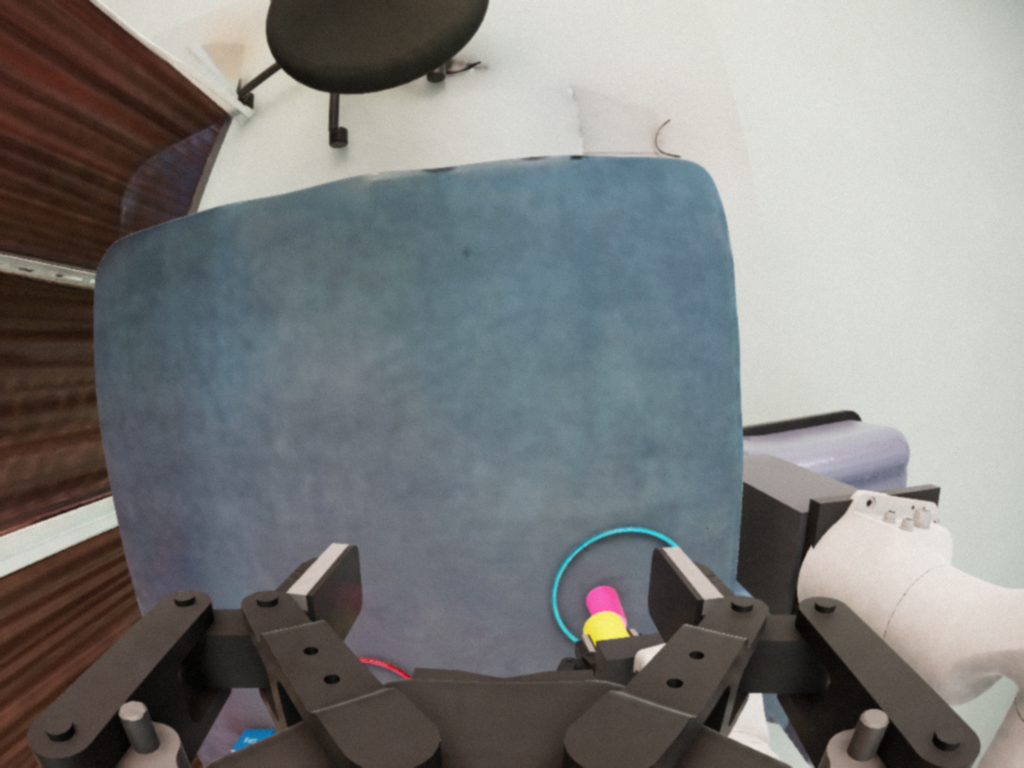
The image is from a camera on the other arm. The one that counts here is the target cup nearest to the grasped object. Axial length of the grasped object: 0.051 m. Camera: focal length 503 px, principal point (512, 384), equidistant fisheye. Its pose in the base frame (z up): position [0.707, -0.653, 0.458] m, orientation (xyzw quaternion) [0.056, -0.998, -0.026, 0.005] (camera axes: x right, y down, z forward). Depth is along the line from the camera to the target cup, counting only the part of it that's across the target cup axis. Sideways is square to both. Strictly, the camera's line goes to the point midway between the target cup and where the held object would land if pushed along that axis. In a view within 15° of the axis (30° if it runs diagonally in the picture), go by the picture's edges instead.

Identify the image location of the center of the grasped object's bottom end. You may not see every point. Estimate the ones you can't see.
(603, 628)

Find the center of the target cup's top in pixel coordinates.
(612, 626)

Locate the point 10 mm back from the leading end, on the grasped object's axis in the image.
(605, 634)

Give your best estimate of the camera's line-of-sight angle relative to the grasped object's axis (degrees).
34

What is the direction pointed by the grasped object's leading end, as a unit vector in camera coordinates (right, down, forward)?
[-0.07, -0.06, 1.00]

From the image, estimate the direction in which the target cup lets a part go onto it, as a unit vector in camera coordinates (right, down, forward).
[-0.01, -0.05, 1.00]

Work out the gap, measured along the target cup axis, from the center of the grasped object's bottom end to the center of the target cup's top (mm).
2.6

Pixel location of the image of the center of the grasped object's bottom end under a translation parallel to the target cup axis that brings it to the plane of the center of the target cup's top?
(602, 627)

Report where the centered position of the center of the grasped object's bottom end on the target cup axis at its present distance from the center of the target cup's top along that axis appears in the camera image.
(612, 627)

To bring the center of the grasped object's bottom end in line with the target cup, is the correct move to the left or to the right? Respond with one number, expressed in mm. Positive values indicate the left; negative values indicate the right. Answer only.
-8.4

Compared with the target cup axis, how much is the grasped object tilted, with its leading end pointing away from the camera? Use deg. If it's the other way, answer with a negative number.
-2

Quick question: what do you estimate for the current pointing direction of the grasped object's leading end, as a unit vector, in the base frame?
[0.06, 0.00, -1.00]

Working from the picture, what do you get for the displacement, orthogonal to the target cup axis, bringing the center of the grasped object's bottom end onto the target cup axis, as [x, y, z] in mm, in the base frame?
[-8.8, -1.2, 0.0]

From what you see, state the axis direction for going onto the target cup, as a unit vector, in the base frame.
[0.00, 0.00, -1.00]

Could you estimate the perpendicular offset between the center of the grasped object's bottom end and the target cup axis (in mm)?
8.8
